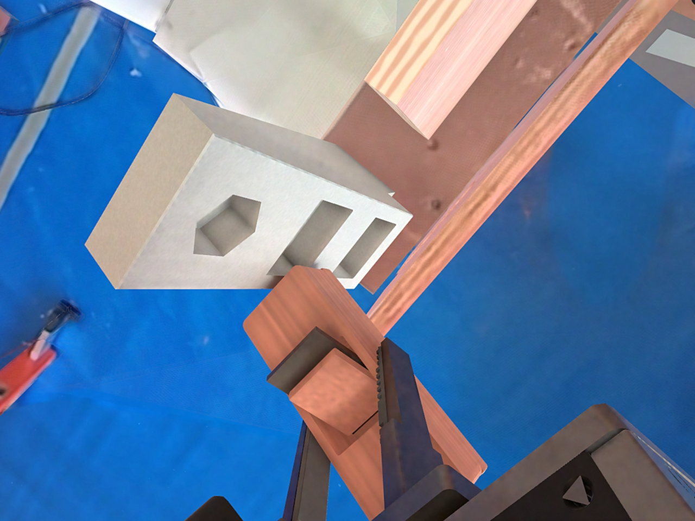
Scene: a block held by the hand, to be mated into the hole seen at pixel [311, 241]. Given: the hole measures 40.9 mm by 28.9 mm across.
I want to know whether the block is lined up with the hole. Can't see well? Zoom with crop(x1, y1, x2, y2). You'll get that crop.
crop(50, 100, 430, 480)
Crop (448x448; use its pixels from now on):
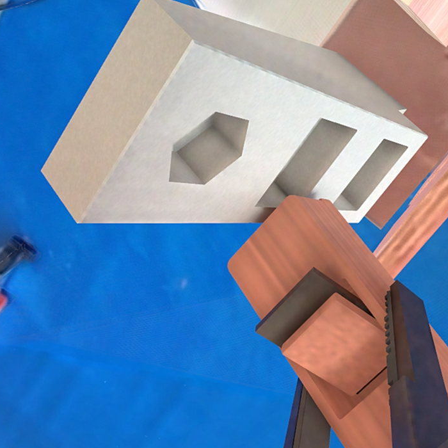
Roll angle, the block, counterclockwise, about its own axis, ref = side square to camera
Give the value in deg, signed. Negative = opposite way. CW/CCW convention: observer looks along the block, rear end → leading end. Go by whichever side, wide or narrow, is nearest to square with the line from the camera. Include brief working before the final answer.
Across its leading end, its midline runs from [247, 264] to [311, 195]
Square to the camera, that would run from [237, 261] to [319, 201]
So it's rolled about 26° counterclockwise
Final answer: 26
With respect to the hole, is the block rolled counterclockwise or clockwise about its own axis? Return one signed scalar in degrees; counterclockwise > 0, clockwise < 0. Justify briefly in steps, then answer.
Across its leading end, its midline runs from [247, 264] to [311, 195]
Matched to the hole, that would run from [249, 264] to [310, 195]
So it's rolled about 3° clockwise
Final answer: -3
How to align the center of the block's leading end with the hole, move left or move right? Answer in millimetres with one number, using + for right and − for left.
24.8
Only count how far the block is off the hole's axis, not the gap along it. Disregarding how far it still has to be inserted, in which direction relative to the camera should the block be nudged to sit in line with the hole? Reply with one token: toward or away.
toward
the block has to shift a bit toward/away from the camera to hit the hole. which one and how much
toward, 15.4 mm
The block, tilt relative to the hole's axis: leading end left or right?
right
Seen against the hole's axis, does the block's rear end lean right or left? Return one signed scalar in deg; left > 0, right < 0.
5
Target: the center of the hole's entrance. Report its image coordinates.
[308, 167]
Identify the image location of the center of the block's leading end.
[279, 230]
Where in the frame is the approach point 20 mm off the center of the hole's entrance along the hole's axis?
[342, 202]
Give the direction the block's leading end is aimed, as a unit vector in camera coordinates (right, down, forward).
[-0.59, -0.70, 0.40]
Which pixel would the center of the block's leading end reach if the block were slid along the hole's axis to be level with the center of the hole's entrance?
[272, 223]
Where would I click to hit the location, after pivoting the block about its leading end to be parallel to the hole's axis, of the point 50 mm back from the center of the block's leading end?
[363, 325]
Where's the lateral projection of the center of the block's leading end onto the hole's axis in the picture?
[315, 174]
